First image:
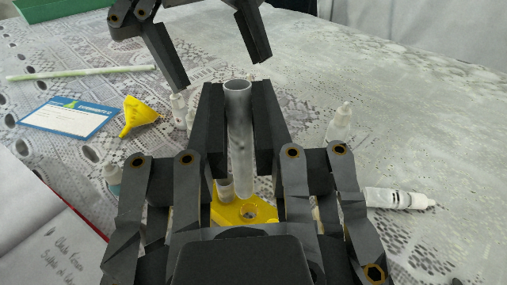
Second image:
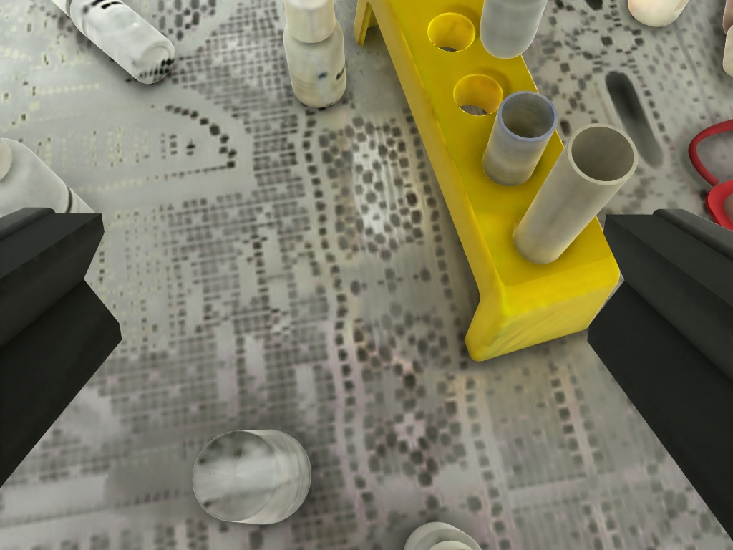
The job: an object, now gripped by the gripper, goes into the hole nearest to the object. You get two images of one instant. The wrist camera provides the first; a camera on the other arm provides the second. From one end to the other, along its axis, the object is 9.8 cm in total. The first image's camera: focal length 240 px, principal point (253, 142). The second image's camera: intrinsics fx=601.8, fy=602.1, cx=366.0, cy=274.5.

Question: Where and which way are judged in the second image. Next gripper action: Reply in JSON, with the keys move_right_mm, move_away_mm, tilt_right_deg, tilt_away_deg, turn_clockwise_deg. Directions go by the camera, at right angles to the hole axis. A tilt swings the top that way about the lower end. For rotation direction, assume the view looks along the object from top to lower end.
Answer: {"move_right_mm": -3.2, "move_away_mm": 0.8, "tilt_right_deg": 2, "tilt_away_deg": 7, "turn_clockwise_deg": 0}
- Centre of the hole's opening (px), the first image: (249, 210)
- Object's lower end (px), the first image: (244, 194)
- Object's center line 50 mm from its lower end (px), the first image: (241, 147)
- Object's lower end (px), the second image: (504, 41)
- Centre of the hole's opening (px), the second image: (478, 94)
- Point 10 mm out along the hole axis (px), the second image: (483, 75)
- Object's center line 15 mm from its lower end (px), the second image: (512, 8)
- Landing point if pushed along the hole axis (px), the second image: (486, 98)
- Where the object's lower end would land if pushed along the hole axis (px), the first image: (245, 210)

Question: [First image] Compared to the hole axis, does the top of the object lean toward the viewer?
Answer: No

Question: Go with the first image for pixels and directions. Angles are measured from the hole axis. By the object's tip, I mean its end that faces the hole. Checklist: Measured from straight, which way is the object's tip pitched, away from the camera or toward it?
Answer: The tip is pitched 7° toward the camera.
